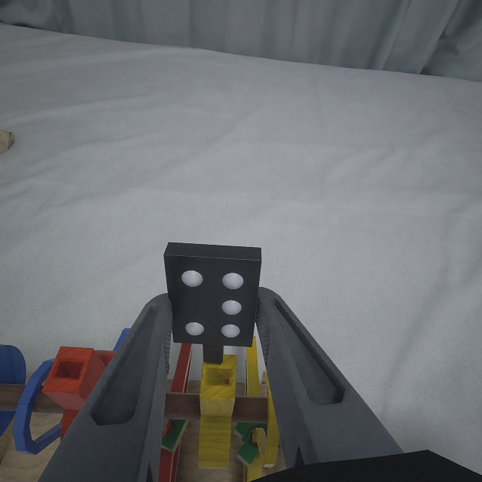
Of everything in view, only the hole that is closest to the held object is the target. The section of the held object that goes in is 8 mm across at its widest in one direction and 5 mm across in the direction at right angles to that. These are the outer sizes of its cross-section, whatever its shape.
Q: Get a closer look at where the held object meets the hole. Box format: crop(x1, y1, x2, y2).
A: crop(170, 300, 270, 400)
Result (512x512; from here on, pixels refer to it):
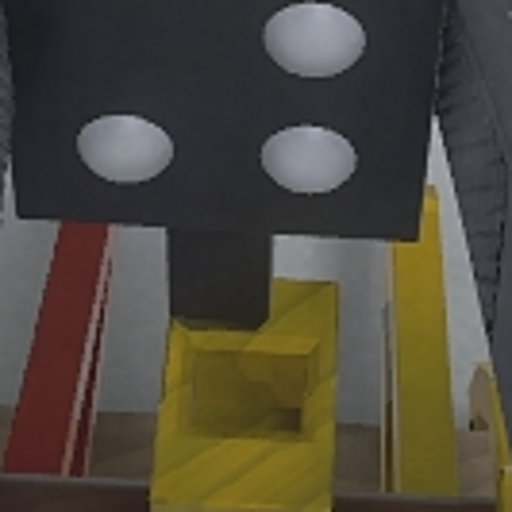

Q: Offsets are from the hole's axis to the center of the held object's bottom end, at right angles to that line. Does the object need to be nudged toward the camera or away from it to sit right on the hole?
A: Toward it

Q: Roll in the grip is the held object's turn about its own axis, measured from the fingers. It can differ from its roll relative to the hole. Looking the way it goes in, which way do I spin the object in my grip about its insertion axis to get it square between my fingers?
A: Counterclockwise

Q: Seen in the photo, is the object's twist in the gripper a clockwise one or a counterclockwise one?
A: It's a clockwise twist.

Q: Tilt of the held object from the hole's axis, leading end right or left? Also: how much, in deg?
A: 1 deg right

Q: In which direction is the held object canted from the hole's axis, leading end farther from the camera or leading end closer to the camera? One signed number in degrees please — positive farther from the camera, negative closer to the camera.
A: -14

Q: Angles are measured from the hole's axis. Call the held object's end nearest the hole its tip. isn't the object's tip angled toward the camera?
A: yes
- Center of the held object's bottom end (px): (221, 314)
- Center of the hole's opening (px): (249, 385)
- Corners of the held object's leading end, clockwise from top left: (181, 290), (267, 295), (263, 339), (175, 334)
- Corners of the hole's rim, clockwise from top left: (190, 338), (313, 344), (309, 435), (182, 428)
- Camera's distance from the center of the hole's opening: 14.1 cm
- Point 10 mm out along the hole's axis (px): (251, 340)
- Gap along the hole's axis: 0.24 cm
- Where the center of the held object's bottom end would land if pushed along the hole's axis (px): (221, 326)
